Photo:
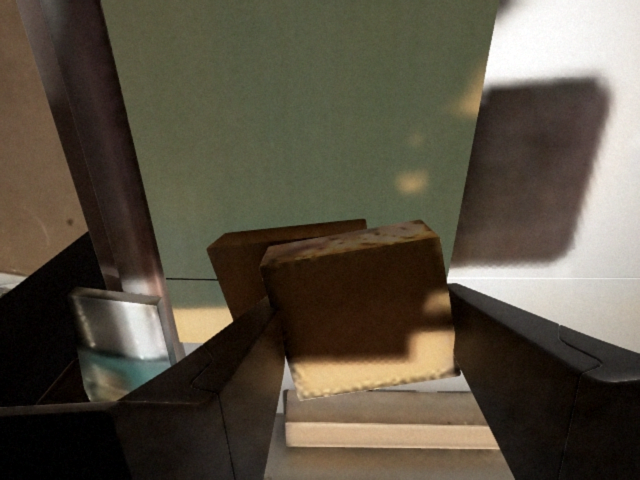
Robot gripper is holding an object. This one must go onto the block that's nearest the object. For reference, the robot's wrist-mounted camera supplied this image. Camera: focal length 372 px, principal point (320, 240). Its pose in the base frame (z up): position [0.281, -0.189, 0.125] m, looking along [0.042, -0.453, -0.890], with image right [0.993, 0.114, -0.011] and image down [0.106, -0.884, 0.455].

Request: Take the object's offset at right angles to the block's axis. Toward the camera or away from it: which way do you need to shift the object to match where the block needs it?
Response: Away
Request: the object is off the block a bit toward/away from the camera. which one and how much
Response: toward, 3.4 mm
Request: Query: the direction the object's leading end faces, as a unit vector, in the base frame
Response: [0.01, -0.02, -1.00]
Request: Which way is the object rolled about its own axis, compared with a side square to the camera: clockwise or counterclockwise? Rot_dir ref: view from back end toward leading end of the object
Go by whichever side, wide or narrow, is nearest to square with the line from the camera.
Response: Counterclockwise
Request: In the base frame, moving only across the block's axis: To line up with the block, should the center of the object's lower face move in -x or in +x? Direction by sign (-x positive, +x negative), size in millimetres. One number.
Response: 17.5
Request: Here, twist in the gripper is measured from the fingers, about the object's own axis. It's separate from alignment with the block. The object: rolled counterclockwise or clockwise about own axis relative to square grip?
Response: Counterclockwise
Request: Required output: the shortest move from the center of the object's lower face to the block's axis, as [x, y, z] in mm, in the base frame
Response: [-17.5, -5.8, 0.0]
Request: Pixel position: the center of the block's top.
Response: (299, 301)
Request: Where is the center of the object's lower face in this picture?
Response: (358, 297)
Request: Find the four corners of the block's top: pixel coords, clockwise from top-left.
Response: (204, 249), (362, 222), (381, 347), (248, 365)
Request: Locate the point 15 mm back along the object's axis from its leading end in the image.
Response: (362, 330)
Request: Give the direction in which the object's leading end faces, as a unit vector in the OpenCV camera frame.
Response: [0.02, -0.44, 0.90]
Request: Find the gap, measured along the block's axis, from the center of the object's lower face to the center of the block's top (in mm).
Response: 3.1 mm
